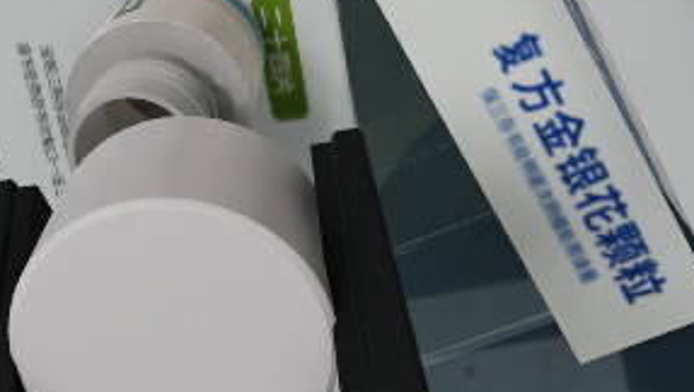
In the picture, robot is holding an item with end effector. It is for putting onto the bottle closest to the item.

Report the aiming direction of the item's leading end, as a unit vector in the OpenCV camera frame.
[0.10, -0.32, 0.94]

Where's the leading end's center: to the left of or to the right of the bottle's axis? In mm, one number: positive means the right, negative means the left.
14

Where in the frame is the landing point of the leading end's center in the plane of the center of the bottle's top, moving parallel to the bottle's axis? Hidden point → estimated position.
(224, 134)

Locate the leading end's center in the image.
(191, 243)

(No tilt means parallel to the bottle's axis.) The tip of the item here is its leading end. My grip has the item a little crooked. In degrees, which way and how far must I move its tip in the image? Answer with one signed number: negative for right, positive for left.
-3°

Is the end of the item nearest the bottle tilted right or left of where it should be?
left

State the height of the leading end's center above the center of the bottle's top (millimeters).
41 mm

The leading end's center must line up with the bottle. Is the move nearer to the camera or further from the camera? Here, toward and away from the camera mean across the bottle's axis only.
further

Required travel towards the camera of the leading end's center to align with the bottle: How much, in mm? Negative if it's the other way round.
-11

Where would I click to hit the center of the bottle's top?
(133, 155)
